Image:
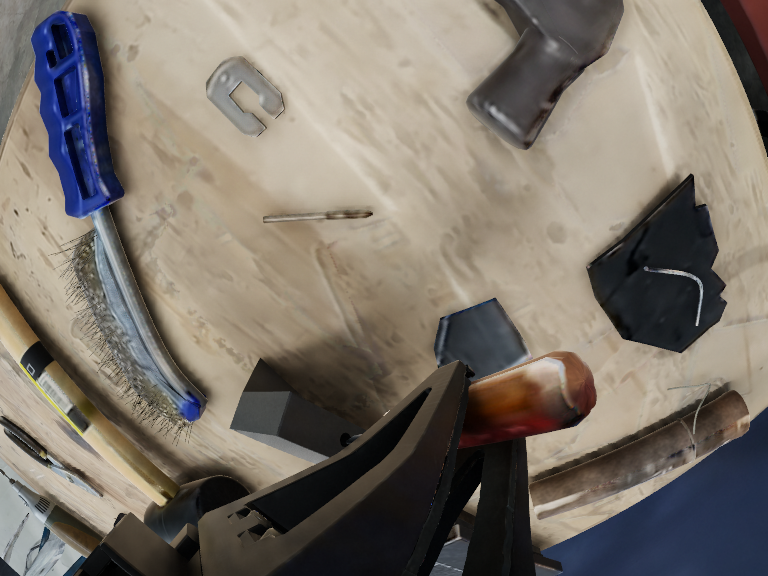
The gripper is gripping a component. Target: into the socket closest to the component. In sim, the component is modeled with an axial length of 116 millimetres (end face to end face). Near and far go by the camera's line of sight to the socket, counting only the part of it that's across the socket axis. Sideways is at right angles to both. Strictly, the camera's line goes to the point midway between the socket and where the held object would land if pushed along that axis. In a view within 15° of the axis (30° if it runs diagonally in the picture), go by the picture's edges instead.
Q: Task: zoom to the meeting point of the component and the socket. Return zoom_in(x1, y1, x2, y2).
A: zoom_in(280, 390, 380, 490)
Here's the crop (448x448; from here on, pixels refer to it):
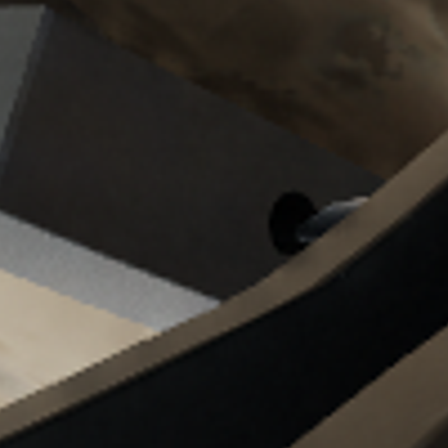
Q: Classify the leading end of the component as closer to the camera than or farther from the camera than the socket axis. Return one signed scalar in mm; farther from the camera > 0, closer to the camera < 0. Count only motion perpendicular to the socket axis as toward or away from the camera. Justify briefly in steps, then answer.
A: Leading end at (302, 232), socket at (294, 225)
Gap along the axis ≈ 4.8 mm
Pushed straight in, it lands at (268, 229)
Its miss has a component of 25.8 px closer to the camera
Scale that way ≈ 7.1 px/mm
Offset = 25.8 / 7.1 = 3.6 mm
Answer: -3.6
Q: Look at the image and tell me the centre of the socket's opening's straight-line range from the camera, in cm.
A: 18.1 cm
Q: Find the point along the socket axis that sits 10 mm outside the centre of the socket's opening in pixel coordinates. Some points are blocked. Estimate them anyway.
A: (366, 231)
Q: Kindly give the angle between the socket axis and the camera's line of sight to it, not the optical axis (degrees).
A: 45
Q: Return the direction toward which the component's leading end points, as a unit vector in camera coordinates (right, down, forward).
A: [-0.50, 0.41, 0.76]
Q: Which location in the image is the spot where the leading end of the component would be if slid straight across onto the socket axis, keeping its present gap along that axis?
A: (328, 228)
